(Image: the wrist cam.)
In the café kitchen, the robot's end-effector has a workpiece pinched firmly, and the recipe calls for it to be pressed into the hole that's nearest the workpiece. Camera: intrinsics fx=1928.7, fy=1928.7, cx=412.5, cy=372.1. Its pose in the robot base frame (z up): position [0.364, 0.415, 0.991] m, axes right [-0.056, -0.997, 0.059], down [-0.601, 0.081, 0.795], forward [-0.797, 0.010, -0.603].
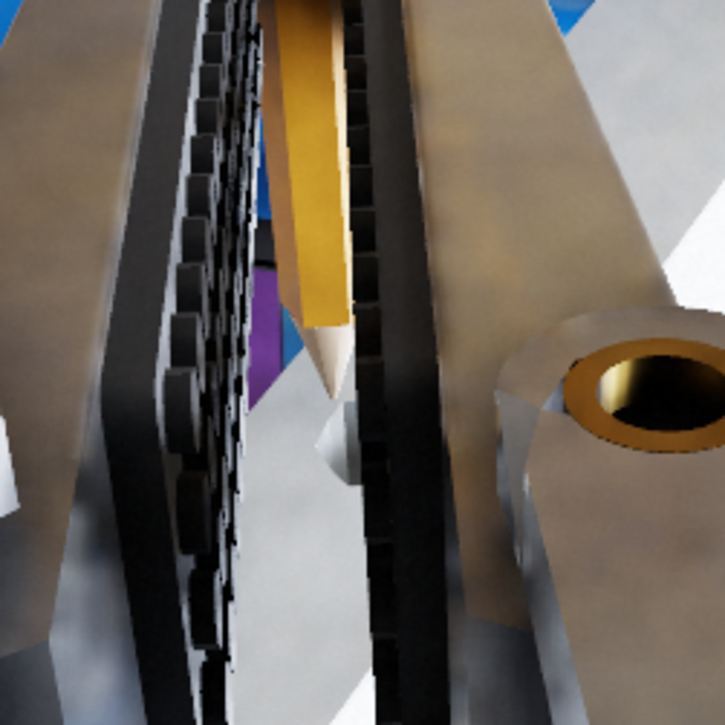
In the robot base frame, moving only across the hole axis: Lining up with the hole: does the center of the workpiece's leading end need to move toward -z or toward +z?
+z

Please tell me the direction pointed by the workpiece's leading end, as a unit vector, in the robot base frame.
[-0.99, 0.04, 0.12]

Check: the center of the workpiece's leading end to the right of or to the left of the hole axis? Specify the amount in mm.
3.4 mm left

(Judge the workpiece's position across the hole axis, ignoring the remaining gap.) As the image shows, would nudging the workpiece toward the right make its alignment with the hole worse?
No

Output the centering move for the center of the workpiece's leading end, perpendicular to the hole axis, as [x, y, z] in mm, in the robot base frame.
[-0.1, -3.4, 3.5]

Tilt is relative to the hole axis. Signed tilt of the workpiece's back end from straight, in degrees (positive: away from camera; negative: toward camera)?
+7°

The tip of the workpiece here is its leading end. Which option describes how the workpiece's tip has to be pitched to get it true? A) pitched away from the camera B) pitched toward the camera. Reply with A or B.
A

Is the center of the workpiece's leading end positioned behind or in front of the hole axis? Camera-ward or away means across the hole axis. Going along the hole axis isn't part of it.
Behind

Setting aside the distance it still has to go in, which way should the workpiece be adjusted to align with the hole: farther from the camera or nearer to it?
Nearer

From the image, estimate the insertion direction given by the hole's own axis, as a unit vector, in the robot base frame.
[-1.00, 0.04, 0.00]

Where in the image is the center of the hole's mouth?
(375, 442)

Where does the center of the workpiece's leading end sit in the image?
(333, 397)

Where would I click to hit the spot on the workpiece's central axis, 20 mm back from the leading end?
(320, 226)

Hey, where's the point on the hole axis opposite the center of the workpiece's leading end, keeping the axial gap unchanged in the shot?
(374, 428)

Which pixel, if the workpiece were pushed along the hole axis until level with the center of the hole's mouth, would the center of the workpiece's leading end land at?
(334, 411)

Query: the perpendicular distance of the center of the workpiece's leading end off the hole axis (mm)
4.9
